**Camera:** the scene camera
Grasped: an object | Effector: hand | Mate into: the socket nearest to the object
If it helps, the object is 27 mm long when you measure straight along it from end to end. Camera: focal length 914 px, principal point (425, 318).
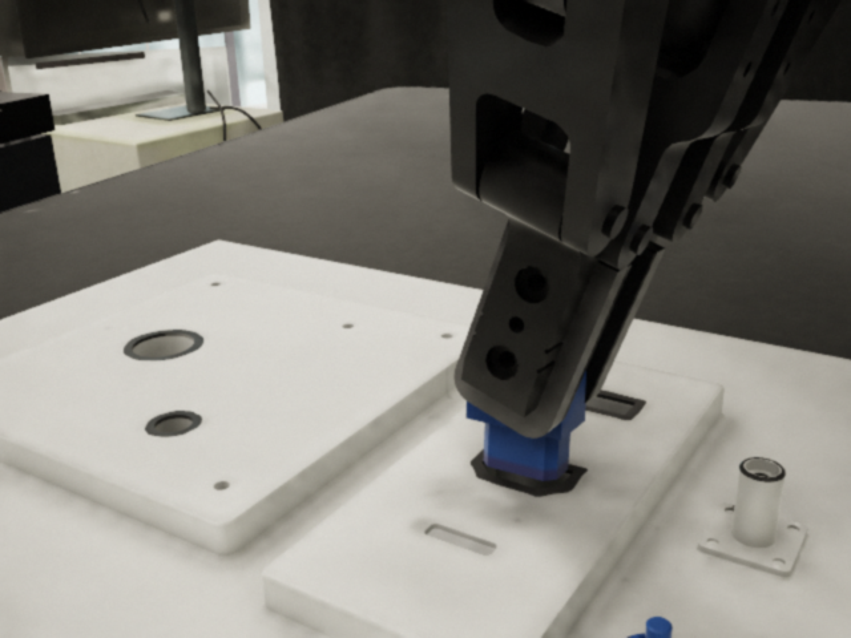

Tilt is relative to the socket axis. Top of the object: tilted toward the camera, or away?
Away
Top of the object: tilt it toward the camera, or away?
Toward
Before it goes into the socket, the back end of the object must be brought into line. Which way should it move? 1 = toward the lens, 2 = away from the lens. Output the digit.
1
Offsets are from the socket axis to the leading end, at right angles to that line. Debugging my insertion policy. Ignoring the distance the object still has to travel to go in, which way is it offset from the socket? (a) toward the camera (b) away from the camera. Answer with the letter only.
a
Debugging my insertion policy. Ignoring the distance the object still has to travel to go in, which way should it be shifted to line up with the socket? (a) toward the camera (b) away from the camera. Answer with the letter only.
b
